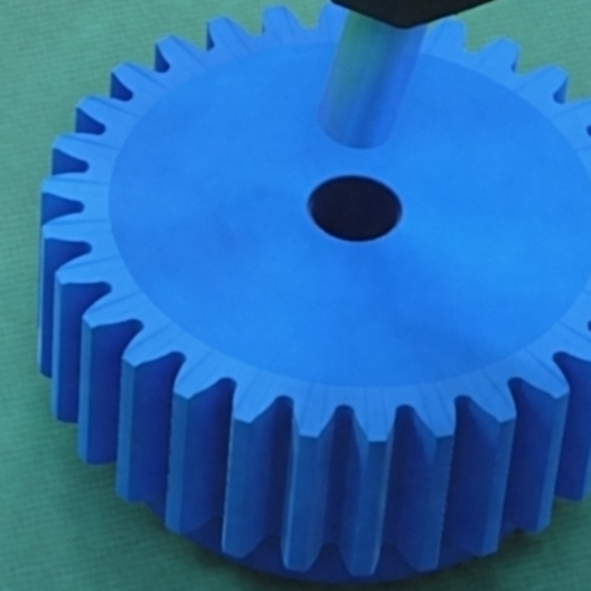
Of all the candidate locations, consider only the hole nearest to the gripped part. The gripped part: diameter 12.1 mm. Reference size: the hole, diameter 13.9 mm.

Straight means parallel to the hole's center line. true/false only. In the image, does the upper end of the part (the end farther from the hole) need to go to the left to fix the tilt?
true
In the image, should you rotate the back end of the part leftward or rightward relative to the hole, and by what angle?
Leftward, 9.1°
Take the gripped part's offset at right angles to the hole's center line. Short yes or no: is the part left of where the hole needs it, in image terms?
Yes
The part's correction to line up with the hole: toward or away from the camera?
Toward
